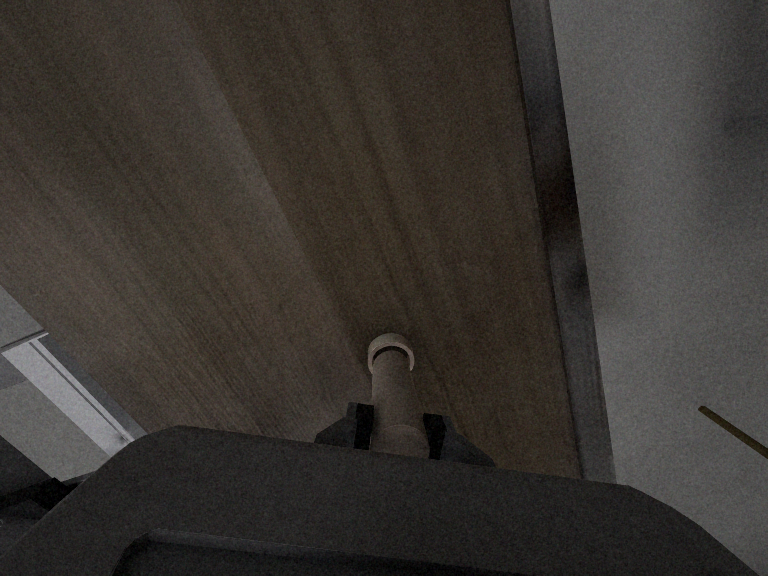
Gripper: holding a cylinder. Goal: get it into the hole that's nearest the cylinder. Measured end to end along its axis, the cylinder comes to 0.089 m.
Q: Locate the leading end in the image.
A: (390, 367)

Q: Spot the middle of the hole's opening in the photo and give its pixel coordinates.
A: (390, 362)

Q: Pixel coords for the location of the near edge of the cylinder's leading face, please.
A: (389, 349)

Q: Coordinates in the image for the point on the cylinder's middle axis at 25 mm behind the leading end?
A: (392, 383)

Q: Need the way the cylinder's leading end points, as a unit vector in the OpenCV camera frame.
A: [-0.02, -0.19, 0.98]

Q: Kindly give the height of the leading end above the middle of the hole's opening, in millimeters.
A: 10

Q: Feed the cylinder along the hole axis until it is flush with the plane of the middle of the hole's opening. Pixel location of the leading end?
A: (390, 359)

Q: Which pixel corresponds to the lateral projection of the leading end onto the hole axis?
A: (391, 370)

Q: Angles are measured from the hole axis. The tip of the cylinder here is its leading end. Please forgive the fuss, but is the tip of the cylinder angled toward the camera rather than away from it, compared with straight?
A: No

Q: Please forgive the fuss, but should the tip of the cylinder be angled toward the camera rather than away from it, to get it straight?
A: Yes

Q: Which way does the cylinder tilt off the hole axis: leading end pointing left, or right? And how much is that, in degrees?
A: 0 degrees

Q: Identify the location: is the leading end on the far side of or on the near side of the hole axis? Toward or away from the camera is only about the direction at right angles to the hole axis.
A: near side
